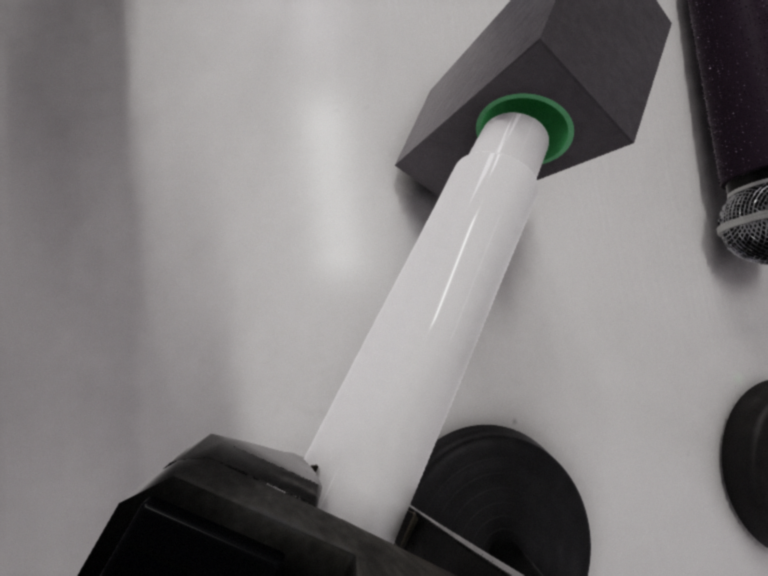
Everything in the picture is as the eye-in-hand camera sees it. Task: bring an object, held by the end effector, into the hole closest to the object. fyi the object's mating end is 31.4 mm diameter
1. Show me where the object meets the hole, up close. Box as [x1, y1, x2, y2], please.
[200, 0, 670, 470]
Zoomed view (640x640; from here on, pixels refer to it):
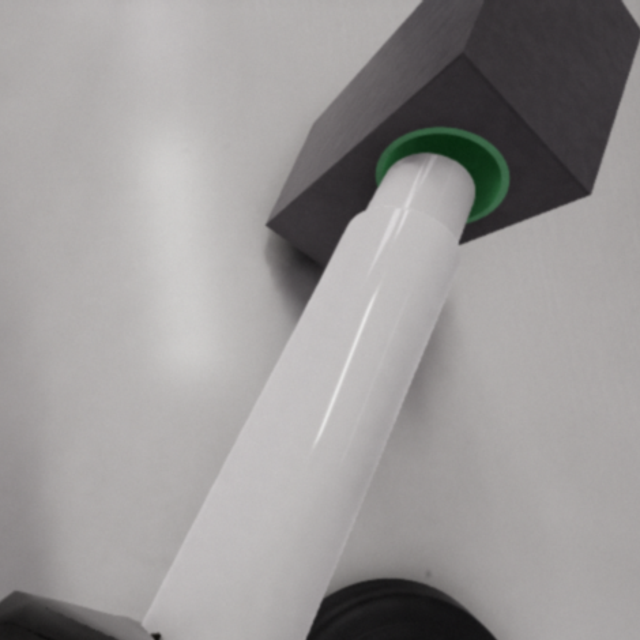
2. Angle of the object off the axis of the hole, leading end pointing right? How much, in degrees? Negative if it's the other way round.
3
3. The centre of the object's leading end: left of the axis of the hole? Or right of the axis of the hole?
left
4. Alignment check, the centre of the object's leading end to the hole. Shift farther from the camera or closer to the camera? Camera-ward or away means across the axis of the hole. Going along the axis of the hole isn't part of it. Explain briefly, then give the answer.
Leading end at (428, 189), hole at (437, 182)
Gap along the axis ≈ 4.4 mm
Pushed straight in, it lands at (433, 176)
Its miss has a component of 5.3 px closer to the camera
Scale that way ≈ 2.78 px/mm
Offset = 5.3 / 2.78 = 1.9 mm
Answer: farther
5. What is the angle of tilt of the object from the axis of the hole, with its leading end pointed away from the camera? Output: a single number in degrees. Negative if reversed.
2
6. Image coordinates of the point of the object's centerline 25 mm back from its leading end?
(394, 261)
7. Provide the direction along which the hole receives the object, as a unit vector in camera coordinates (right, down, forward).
[0.40, -0.90, 0.18]
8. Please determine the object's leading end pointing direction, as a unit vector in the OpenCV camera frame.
[0.45, -0.87, 0.20]
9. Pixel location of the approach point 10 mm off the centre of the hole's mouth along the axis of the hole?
(426, 211)
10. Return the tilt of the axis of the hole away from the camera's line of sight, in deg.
48
